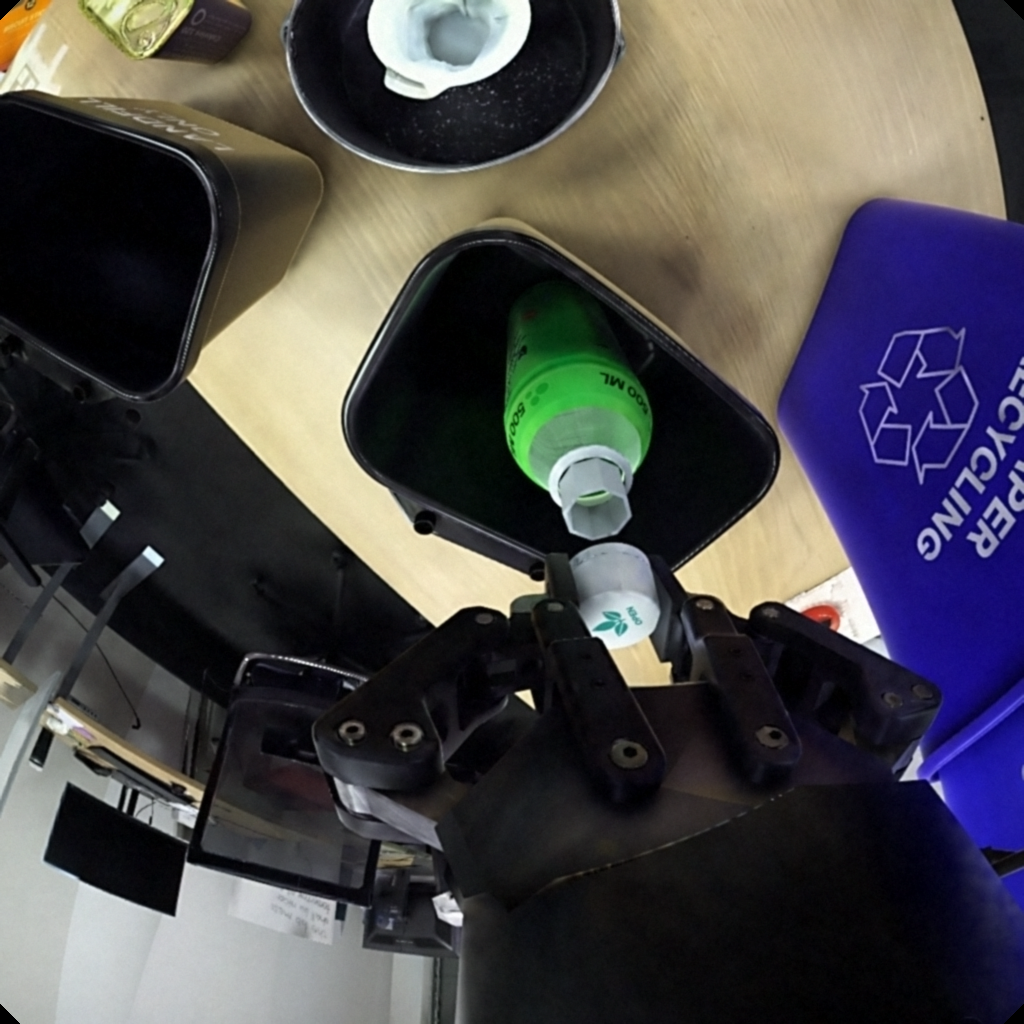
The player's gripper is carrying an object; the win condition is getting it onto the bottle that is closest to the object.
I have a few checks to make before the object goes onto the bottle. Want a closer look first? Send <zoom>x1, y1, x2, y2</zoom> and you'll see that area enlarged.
<zoom>470, 460, 700, 690</zoom>
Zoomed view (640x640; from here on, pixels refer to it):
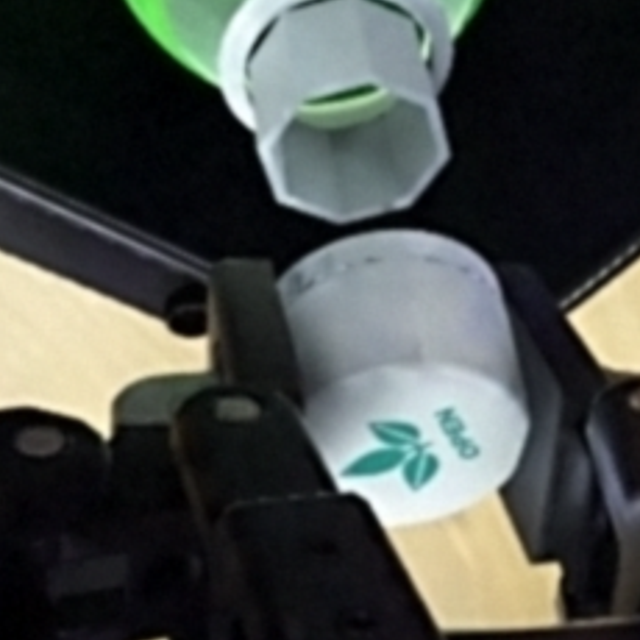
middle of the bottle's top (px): (355, 152)
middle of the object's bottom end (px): (379, 318)
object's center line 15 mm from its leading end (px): (396, 414)
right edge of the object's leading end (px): (500, 295)
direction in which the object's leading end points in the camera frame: [0.01, -0.63, 0.77]
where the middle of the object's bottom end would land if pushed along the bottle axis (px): (361, 215)
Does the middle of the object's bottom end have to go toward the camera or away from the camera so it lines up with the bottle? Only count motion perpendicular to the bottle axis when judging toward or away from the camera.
toward
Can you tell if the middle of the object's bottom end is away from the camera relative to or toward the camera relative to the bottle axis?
away
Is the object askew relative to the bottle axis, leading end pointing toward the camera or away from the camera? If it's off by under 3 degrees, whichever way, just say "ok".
ok
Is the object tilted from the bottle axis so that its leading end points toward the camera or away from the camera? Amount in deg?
1.2 degrees away
